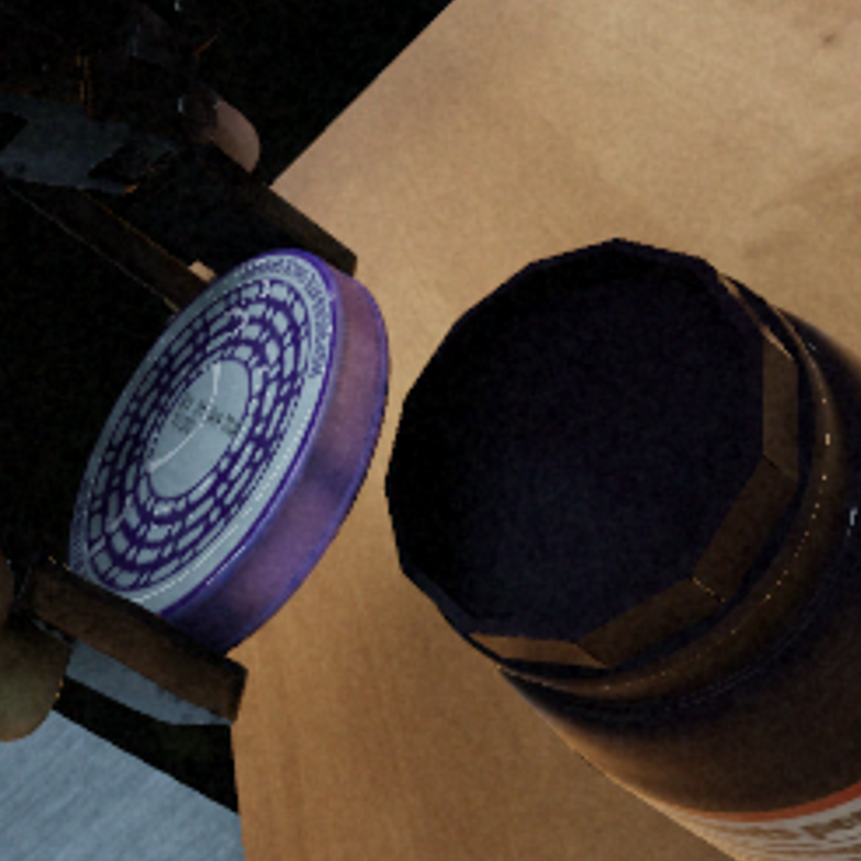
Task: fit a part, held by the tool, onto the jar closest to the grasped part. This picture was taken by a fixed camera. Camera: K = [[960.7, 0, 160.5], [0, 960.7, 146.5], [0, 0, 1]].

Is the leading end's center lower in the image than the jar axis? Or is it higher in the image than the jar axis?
Lower
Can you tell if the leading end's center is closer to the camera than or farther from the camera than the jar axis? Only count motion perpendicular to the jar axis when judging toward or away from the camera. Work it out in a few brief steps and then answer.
Leading end at (237, 451), jar at (546, 419)
Gap along the axis ≈ 18.7 mm
Pushed straight on, it lands at (320, 507)
Its miss has a component of 142.2 px farther from the camera
Scale that way ≈ 4.49 px/mm
Offset = 142.2 / 4.49 = 31.7 mm
Answer: Farther
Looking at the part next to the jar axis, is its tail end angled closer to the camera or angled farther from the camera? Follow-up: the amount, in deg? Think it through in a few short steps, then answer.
Leading end at (237, 451)
10 mm back along its center line: (189, 420)
If it were straight, that would be at (189, 420)
The difference has a component of 0.5 px farther from the camera
At about 3.02 px/mm, that's 0.5 / 3.02 = 0.2 mm
Its tail end leans asin(0.2 / 10) = 1° that way, so its leading end points closer to the camera
Answer: Farther, 1°
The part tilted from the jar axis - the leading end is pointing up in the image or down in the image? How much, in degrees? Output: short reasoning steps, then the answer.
Leading end at (237, 451)
10 mm back along its center line: (189, 420)
If it were straight, that would be at (189, 420)
The difference has a component of 0.7 px down in the image
At about 6.48 px/mm, that's 0.7 / 6.48 = 0.1 mm
Its tail end leans asin(0.1 / 10) = 1° that way, so its leading end points up in the image
Answer: Up, 1°
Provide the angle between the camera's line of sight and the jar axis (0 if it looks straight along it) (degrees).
47°
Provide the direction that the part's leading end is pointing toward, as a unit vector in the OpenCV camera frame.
[0.77, 0.57, 0.27]
